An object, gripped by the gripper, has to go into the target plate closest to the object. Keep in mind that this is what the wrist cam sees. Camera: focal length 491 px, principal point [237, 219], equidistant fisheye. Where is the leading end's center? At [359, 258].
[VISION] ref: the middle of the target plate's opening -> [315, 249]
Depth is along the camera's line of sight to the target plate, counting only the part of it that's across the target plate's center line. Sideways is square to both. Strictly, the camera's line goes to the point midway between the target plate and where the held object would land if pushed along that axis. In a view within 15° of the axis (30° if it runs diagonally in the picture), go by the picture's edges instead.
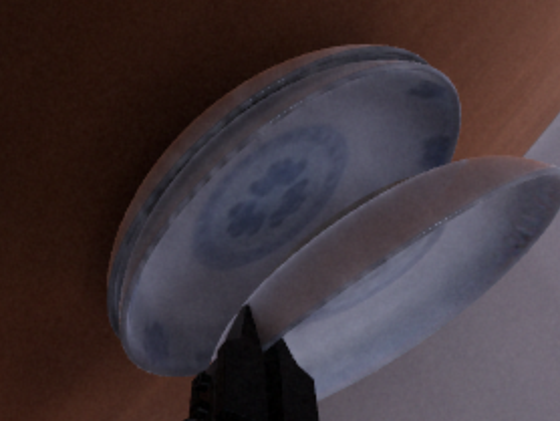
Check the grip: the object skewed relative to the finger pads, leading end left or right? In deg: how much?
37 deg left

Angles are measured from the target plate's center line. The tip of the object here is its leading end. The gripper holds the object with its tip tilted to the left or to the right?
The tip is tilted to the right.

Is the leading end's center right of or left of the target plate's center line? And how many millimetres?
13 mm right

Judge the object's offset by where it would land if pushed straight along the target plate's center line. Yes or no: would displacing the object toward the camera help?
Yes

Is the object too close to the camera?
No.
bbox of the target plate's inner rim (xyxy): [128, 69, 458, 374]
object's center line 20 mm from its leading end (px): [381, 290]
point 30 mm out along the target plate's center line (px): [355, 294]
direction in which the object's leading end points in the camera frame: [-0.43, -0.75, 0.51]
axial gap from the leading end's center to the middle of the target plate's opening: 14 mm
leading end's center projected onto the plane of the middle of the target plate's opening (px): [342, 240]
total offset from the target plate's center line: 20 mm
